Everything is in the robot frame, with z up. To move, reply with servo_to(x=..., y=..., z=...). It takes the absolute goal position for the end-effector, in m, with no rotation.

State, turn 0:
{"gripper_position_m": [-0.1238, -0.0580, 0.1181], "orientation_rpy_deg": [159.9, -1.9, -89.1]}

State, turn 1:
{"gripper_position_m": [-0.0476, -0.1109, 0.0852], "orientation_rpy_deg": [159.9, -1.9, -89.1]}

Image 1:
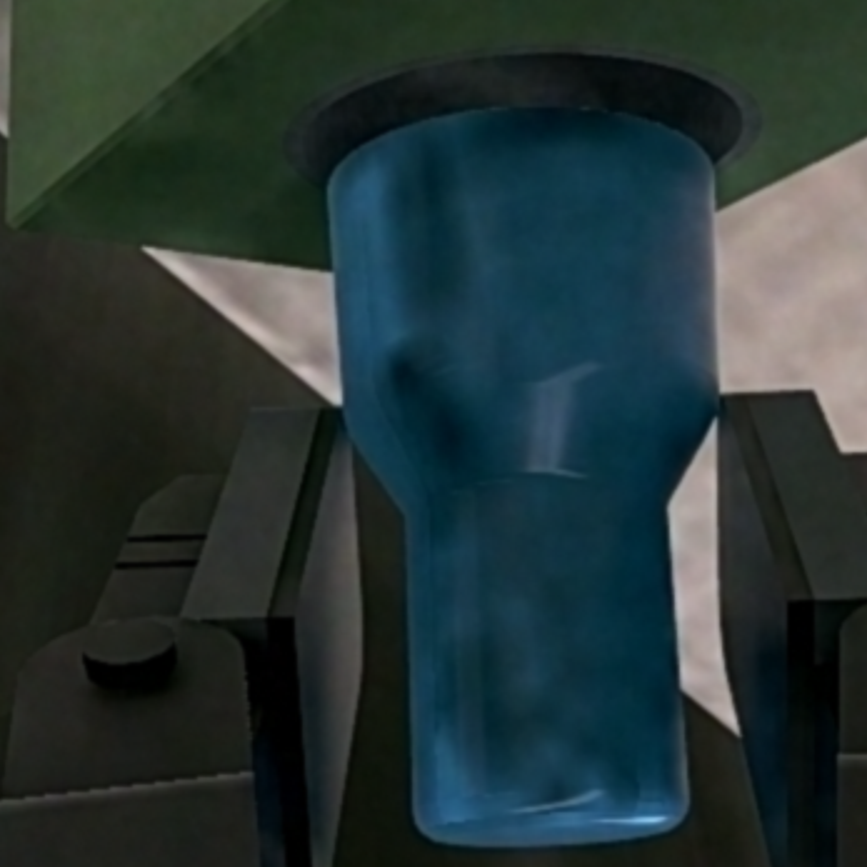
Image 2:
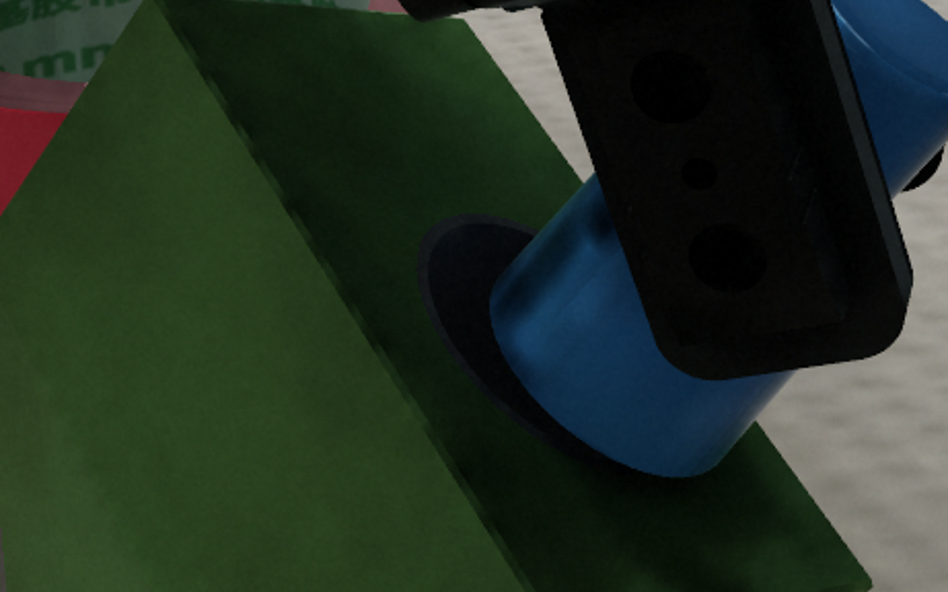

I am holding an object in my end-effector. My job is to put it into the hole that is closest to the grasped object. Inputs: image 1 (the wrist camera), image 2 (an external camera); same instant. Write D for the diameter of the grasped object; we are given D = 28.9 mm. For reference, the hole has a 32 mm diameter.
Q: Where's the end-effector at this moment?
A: [-0.0476, -0.1109, 0.0852]
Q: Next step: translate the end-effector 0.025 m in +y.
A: servo_to(x=-0.0476, y=-0.0859, z=0.0852)
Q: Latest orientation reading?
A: [159.9, -1.9, -89.1]
